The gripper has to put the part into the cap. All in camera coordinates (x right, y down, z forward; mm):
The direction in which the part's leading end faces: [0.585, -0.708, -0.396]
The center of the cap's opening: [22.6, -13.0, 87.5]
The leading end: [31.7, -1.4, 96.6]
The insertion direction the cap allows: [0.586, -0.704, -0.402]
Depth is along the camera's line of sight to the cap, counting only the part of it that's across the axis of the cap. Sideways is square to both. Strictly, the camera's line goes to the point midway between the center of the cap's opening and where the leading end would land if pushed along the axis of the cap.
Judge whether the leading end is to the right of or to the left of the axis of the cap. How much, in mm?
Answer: Right, 13 mm
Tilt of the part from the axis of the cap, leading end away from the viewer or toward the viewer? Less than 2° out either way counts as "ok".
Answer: ok
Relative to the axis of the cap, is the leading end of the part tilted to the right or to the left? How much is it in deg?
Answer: 0°
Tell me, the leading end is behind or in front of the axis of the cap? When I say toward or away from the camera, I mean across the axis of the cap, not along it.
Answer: Behind
